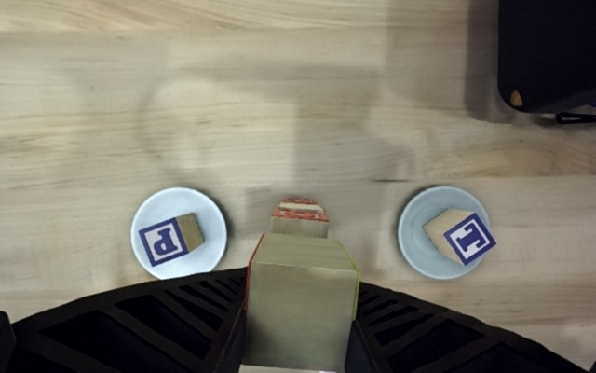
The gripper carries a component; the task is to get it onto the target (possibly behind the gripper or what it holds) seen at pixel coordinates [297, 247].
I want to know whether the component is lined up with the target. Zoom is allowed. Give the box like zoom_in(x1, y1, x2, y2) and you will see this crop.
zoom_in(220, 190, 390, 360)
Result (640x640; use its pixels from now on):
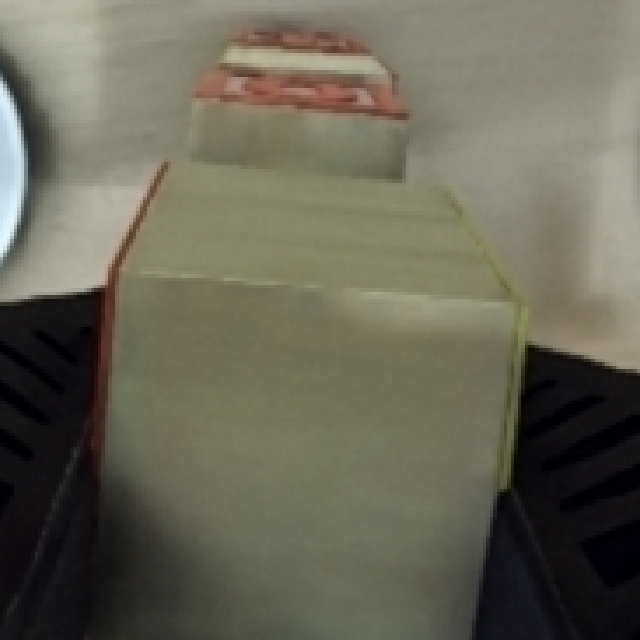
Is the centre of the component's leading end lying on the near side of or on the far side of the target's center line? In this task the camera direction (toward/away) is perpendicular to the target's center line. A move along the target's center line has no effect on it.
Far side
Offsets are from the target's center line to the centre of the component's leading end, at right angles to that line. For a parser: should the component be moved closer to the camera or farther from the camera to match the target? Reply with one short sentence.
It should be moved closer to the camera.
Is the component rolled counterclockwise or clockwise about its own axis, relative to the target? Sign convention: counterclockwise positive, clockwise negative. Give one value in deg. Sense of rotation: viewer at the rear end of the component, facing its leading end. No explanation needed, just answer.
0
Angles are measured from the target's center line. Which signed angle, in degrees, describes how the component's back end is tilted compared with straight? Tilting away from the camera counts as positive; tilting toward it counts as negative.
+3°
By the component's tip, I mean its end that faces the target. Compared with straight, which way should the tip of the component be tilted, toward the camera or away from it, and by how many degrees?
Away from the camera, 3°
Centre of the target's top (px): (291, 216)
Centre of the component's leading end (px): (293, 306)
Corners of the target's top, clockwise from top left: (192, 91), (412, 112), (389, 339), (171, 319)
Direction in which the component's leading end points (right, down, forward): [-0.02, -0.06, 1.00]
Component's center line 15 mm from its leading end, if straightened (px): (295, 374)
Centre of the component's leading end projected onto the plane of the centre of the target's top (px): (290, 239)
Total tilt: 3°
